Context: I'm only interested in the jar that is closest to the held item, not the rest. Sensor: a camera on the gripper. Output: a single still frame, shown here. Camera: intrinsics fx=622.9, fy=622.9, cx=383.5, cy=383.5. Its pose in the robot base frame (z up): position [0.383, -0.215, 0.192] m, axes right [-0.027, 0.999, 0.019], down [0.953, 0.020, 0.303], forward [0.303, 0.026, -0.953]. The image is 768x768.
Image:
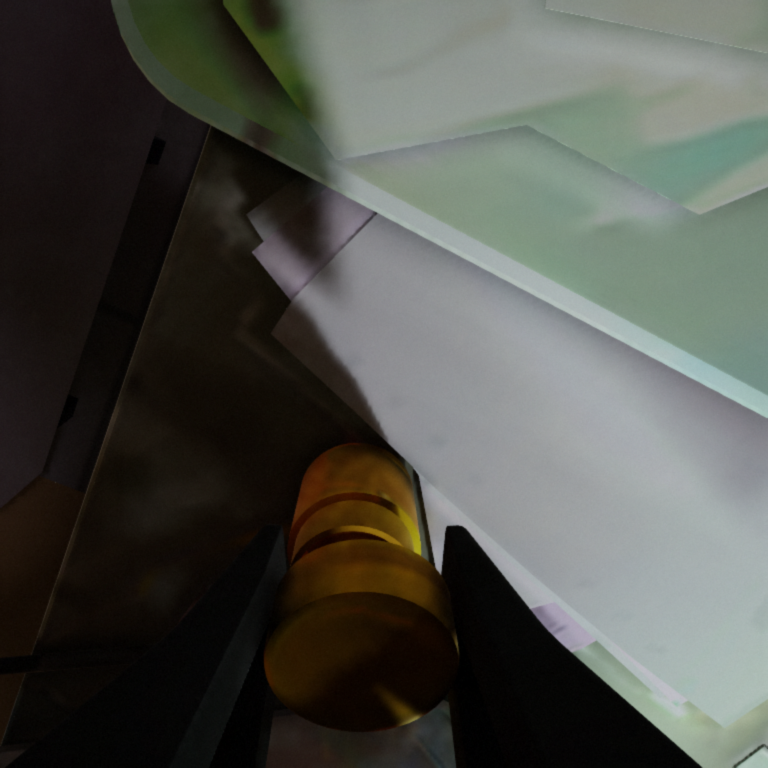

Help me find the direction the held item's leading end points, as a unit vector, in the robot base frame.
[-0.12, 0.00, -0.99]
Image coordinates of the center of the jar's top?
(352, 582)
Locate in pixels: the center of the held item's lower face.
(362, 610)
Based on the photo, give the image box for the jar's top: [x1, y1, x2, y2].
[288, 525, 417, 636]
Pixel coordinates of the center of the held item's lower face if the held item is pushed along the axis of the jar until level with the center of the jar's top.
(364, 552)
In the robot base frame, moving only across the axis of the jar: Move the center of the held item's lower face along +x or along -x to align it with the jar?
+x
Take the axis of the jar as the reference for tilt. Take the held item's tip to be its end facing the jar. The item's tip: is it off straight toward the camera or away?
Toward, by 7°.
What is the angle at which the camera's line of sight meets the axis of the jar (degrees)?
35 degrees
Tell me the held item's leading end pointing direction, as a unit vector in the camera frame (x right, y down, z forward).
[-0.01, -0.42, 0.91]
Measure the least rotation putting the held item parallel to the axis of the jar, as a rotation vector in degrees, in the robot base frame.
[0, -7, 0]
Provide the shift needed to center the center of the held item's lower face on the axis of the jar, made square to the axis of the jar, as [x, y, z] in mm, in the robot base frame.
[6.7, -2.0, 0.0]
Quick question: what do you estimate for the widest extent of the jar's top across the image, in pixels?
129 px
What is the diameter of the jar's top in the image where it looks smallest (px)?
110 px
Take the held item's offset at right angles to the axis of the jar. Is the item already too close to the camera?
Yes
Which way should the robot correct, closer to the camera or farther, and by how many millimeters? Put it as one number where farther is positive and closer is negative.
+6.7 mm
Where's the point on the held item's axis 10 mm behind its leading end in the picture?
(361, 662)
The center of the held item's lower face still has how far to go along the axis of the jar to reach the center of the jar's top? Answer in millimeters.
16.8 mm
